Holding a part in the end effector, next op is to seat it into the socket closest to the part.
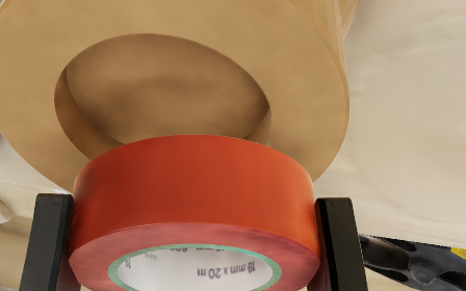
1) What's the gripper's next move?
Tilt the part's back end 7° to the left and 10° toward the viewer, pivoting on its leading end. Shift the part 10.1 mm to the left and 0.8 mm toward the viewer. Then push it straight in.

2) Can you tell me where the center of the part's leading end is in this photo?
(193, 194)

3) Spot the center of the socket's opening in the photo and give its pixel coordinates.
(162, 121)

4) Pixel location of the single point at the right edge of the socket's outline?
(269, 139)

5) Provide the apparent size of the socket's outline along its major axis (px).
220 px

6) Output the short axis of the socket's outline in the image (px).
150 px

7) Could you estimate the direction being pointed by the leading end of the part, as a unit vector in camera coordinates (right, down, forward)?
[-0.01, -0.86, 0.51]

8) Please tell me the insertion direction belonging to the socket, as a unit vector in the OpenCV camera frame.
[0.09, -0.75, 0.65]

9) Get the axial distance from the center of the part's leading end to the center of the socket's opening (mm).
20.1 mm

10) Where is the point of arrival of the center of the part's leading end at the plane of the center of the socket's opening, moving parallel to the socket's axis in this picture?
(202, 130)

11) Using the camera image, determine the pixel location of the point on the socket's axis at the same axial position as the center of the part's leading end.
(149, 185)
